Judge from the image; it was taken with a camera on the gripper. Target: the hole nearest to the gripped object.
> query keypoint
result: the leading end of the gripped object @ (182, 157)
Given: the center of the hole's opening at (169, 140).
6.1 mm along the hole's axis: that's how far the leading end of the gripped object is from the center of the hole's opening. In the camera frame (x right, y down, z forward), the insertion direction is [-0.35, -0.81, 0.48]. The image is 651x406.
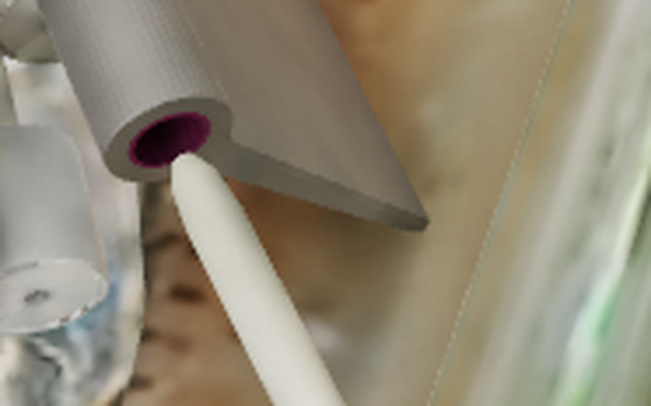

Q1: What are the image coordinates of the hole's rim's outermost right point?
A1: (204, 124)

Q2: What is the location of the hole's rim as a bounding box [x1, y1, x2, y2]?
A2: [133, 116, 205, 164]

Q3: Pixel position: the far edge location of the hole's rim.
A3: (177, 158)

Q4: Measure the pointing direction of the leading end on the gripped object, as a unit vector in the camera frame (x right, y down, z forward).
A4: [-0.40, -0.81, 0.43]

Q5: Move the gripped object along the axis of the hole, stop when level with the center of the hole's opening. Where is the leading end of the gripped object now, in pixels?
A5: (161, 109)

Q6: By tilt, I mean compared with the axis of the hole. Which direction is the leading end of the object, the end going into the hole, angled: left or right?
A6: left

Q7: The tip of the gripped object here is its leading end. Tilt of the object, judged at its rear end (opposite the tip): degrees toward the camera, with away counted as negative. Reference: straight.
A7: -3°

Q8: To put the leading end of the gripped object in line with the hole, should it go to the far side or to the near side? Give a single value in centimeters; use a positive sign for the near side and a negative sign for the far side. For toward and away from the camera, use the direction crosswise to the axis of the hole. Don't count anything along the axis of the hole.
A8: -0.6

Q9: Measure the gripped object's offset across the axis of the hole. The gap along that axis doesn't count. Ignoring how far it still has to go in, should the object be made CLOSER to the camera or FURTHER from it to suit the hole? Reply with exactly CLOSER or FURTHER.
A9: FURTHER

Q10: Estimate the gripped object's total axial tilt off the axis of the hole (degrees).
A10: 4
